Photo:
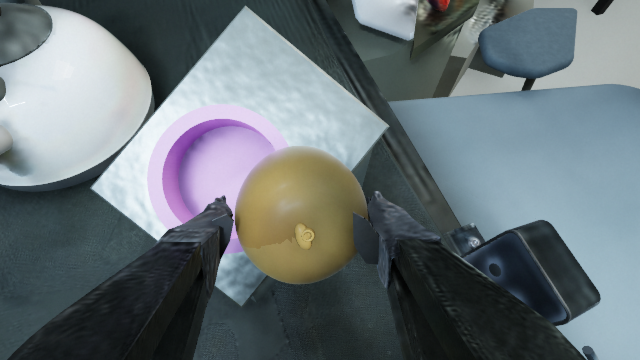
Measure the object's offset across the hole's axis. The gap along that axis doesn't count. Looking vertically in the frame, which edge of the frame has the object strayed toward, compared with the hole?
The bottom edge
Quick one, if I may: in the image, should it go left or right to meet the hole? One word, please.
left
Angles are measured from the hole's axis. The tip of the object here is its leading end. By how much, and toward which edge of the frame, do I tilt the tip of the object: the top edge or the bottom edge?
12° toward the bottom edge
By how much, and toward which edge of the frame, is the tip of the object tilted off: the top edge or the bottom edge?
12° toward the top edge
